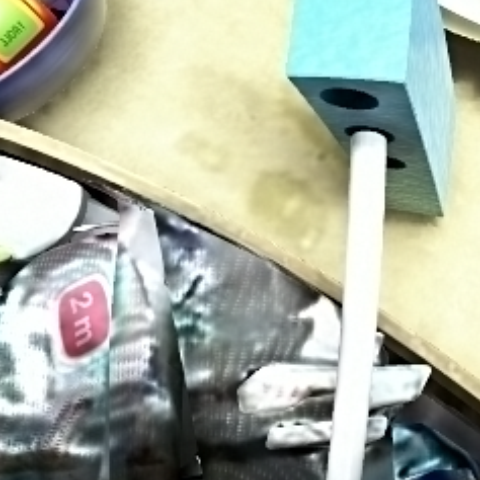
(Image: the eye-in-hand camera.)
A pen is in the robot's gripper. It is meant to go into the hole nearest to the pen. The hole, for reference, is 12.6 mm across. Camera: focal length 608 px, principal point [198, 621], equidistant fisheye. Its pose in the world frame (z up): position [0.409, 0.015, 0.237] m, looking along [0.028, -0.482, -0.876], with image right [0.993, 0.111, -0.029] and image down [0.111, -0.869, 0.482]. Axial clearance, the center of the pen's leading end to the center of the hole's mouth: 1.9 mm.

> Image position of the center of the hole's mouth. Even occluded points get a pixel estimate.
[369, 134]
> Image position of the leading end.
[368, 137]
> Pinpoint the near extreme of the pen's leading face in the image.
[369, 130]
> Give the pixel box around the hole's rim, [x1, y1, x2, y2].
[344, 126, 395, 143]
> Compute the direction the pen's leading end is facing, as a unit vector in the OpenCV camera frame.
[0.06, -0.92, -0.39]
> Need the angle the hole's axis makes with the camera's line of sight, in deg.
71°
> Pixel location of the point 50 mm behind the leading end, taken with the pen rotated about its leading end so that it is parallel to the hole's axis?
[342, 327]
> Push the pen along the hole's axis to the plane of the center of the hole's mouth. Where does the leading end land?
[369, 130]
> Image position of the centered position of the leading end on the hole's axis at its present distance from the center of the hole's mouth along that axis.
[368, 141]
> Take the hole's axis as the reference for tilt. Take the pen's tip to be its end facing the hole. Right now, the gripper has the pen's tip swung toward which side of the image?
Left
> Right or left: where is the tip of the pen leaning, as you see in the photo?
left
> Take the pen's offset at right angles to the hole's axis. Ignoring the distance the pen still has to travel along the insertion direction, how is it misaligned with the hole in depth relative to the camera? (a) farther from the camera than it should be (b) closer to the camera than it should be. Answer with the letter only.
b
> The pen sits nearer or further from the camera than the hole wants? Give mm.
Nearer, 3.5 mm.
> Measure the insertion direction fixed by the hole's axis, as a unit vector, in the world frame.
[0.00, 1.00, 0.00]
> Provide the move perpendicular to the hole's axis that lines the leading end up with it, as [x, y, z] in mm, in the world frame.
[0.8, 0.0, -3.4]
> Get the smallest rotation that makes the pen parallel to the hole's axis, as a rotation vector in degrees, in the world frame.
[6, 0, -3]
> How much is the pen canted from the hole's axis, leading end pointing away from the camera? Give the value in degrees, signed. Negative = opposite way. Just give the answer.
6
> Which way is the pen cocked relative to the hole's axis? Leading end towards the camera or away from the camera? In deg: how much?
away, 6°
